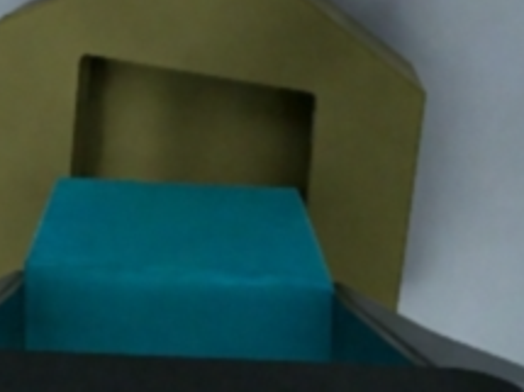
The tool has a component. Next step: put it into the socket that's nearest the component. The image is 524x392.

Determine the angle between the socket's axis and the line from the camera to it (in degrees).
20.6°
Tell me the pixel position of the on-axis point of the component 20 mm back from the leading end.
(179, 349)
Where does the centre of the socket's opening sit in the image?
(187, 183)
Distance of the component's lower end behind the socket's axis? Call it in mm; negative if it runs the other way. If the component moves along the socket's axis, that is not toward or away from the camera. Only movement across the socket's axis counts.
11.8
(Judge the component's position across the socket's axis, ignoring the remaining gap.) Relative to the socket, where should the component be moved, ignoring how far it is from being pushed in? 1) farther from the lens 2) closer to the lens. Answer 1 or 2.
2
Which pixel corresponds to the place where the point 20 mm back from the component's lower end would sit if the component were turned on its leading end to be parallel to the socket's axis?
(160, 352)
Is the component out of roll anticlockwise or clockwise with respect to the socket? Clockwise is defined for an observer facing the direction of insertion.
Anticlockwise
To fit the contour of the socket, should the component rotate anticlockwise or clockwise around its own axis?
Clockwise
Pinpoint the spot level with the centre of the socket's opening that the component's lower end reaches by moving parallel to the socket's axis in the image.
(188, 245)
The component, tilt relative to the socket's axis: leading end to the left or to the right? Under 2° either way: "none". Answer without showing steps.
Left
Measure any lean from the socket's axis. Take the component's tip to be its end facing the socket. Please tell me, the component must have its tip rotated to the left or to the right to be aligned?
To the right.
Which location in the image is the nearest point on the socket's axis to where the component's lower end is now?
(175, 223)
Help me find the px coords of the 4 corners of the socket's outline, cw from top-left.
(82, 53), (327, 94), (297, 317), (52, 269)
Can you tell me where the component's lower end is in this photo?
(176, 292)
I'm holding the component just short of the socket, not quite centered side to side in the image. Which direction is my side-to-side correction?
Leftward.
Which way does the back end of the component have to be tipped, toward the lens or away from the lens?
Away from the lens
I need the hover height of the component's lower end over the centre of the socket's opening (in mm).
20.1 mm
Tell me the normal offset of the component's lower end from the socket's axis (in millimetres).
12.3 mm
